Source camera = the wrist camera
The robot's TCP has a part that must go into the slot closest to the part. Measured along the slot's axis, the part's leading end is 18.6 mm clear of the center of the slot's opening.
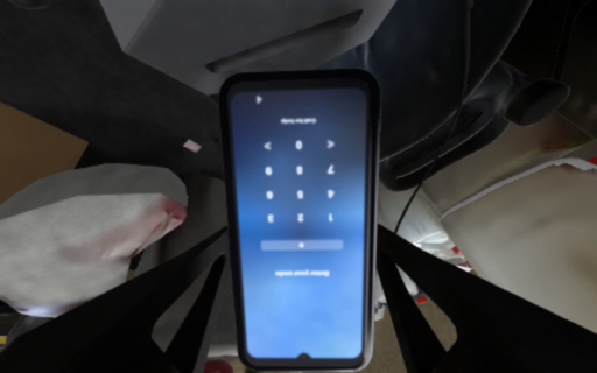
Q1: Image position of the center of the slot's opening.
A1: [282, 44]
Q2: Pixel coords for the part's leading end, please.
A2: [298, 73]
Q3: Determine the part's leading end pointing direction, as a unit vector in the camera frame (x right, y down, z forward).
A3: [-0.03, -0.99, -0.13]
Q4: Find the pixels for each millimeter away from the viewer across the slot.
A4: 0.9
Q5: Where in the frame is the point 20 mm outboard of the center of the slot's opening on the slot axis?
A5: [293, 83]
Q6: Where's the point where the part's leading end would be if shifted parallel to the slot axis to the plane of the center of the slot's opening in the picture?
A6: [286, 32]
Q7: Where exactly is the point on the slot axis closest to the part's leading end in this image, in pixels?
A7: [292, 80]
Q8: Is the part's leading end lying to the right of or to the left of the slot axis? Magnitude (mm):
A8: 3.8 mm right
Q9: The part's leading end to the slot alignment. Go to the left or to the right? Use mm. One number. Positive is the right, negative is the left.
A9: -3.8
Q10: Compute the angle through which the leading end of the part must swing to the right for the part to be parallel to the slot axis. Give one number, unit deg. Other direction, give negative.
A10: -15
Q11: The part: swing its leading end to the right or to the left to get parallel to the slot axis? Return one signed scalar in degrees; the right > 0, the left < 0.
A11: -15
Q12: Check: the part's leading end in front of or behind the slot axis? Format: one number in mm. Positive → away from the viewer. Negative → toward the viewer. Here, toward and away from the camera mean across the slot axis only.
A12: -9.6
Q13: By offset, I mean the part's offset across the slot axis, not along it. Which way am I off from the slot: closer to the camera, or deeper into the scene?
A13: Closer to the camera.
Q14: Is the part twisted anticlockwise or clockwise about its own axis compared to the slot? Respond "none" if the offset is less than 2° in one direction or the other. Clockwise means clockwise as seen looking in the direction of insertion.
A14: none
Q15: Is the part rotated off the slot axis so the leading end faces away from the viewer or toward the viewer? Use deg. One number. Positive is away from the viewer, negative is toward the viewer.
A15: 7
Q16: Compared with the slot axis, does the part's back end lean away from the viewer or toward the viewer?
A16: toward
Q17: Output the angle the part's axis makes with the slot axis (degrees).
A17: 17
